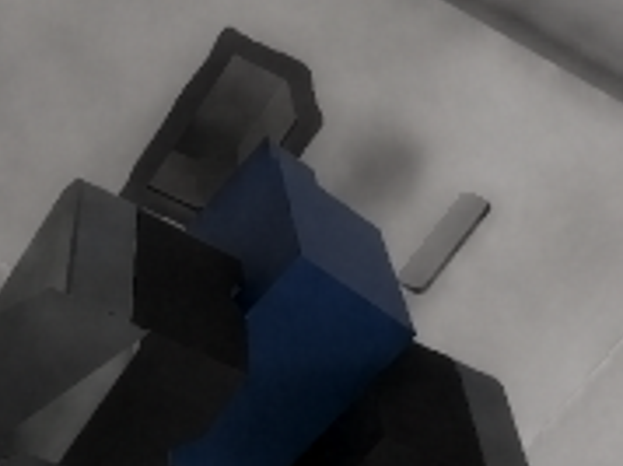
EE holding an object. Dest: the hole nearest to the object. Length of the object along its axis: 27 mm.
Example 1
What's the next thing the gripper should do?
Swing the object's rear end 2° to the left and 3° further from the camera, pivoting on its leading end. Then guide it straight in.
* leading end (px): (241, 221)
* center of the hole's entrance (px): (229, 142)
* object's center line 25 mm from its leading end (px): (269, 374)
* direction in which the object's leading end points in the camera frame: [-0.10, -0.41, 0.91]
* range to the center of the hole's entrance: 14.2 cm
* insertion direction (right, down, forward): [-0.07, -0.47, 0.88]
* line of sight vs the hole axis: 29°
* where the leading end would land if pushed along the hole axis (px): (233, 142)
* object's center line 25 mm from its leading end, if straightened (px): (258, 390)
